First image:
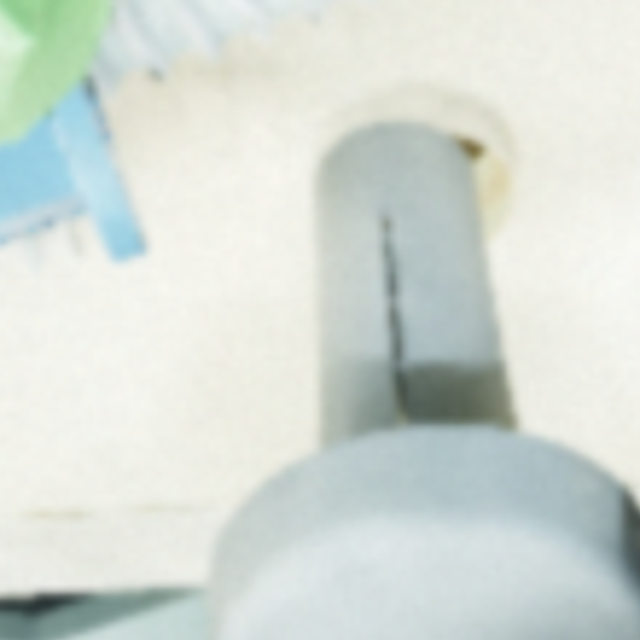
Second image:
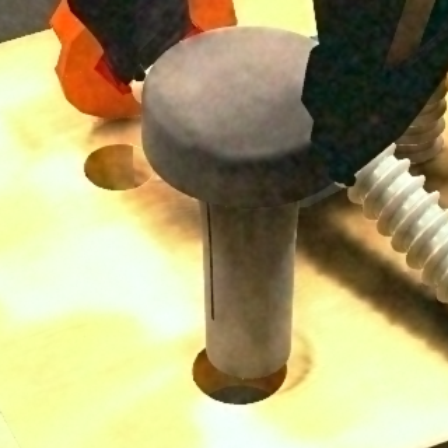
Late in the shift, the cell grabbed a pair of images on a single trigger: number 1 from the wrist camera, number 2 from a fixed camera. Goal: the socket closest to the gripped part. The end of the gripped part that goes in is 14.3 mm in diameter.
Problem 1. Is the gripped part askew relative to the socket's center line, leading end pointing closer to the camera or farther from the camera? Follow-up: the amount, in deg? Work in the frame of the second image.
Closer, 1 degree
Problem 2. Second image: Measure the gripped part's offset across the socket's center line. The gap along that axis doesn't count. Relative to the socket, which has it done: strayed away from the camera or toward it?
away
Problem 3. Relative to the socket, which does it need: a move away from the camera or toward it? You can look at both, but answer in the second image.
toward
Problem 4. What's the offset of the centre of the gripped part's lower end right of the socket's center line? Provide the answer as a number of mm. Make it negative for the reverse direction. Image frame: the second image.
1.5
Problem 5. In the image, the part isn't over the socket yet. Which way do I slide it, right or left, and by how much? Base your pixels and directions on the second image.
Left, 1.5 mm
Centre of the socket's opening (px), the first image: x=427, y=201
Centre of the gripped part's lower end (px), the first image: x=393, y=181
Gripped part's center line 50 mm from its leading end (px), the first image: x=437, y=630
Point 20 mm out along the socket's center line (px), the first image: x=446, y=361
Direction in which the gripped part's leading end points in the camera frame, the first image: [-0.07, -0.74, 0.67]
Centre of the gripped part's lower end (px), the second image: x=248, y=349
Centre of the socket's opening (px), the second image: x=239, y=370
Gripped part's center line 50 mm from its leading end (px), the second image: x=249, y=113
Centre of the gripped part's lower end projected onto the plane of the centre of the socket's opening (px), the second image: x=248, y=352
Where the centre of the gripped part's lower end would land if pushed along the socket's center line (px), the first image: x=393, y=176
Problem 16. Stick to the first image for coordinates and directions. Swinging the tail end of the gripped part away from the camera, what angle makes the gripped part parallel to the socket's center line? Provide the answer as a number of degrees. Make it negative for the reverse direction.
1
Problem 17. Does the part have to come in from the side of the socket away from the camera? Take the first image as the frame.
No
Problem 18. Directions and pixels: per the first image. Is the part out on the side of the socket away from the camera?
No
